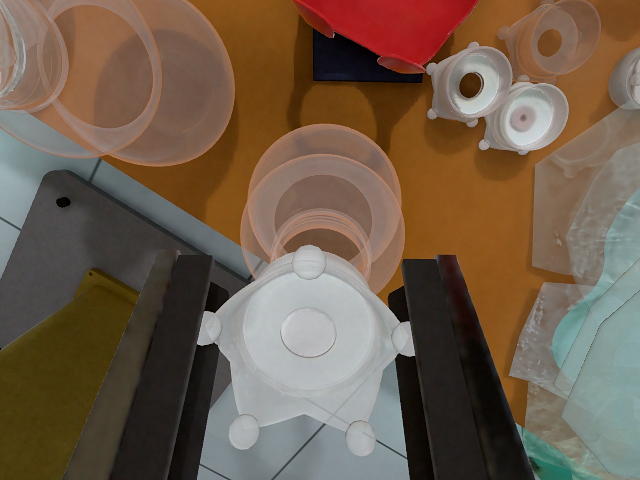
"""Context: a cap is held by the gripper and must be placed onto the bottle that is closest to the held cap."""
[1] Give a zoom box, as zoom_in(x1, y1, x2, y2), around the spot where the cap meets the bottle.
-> zoom_in(150, 160, 470, 480)
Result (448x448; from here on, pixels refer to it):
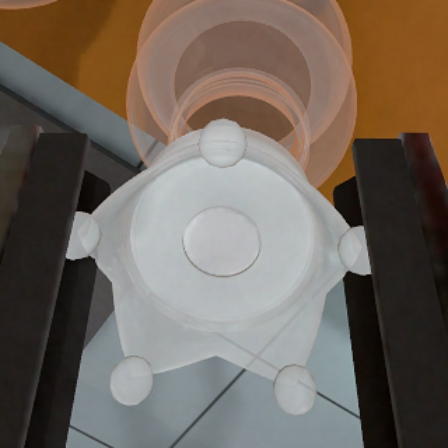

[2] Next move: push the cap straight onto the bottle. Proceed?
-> No. Swing the cap's back end 7° to the far side, pivoting on its leading end. Shift the cap 1.8 mm right and 4.0 mm to the near side. Then push it straight on.
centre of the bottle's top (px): (237, 154)
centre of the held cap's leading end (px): (225, 210)
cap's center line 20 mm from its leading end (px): (220, 257)
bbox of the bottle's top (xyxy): [167, 88, 307, 215]
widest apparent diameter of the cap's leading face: 174 px
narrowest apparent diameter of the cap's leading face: 161 px
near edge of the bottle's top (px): (243, 86)
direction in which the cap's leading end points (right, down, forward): [0.02, -0.22, 0.98]
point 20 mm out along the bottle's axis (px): (235, 191)
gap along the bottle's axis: 21.4 mm
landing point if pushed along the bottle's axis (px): (229, 167)
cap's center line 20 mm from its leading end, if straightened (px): (219, 268)
